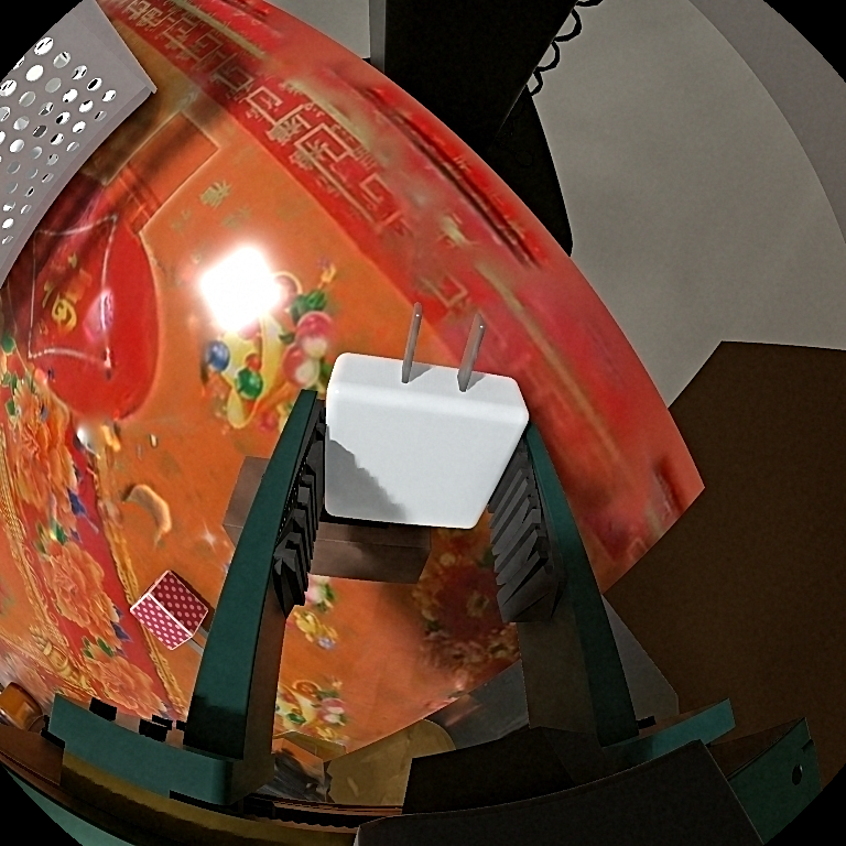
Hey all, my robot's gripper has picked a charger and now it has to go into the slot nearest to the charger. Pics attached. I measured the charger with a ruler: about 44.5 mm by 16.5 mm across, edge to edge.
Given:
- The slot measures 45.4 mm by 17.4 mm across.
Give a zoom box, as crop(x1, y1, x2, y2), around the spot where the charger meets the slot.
crop(190, 170, 690, 670)
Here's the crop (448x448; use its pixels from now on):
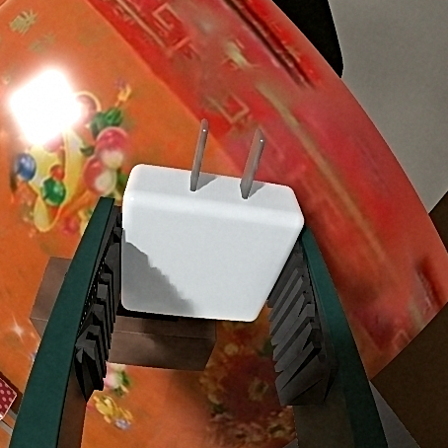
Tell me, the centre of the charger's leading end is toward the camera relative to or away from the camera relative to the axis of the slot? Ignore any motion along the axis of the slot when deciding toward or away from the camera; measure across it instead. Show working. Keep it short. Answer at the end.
Leading end at (189, 300), slot at (121, 294)
Gap along the axis ≈ 8.2 mm
Pushed straight in, it lands at (187, 312)
Its miss has a component of 13.9 px toward the camera
Scale that way ≈ 2.38 px/mm
Offset = 13.9 / 2.38 = 5.8 mm
=> Toward
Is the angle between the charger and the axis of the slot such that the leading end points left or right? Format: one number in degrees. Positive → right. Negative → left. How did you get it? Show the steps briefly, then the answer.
Leading end at (189, 300)
50 mm back along its center line: (222, 172)
If it were straight, that would be at (215, 181)
The difference has a component of 8.6 px right
At about 4.27 px/mm, that's 8.6 / 4.27 = 2.0 mm
Its back end leans asin(2.0 / 50) = 2° that way, so its leading end points left
=> -2
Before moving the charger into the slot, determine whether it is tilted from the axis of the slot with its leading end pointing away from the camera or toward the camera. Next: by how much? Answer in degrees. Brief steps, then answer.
Leading end at (189, 300)
50 mm back along its center line: (222, 172)
If it were straight, that would be at (215, 181)
The difference has a component of 10.7 px away from the camera
At about 2.63 px/mm, that's 10.7 / 2.63 = 4.1 mm
Its back end leans asin(4.1 / 50) = 5° that way, so its leading end points toward the camera
=> Toward, 5 degrees
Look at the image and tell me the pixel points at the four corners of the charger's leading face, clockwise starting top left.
(128, 275), (249, 288), (254, 324), (122, 311)
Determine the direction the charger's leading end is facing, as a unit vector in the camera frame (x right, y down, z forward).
[-0.19, 0.75, 0.64]
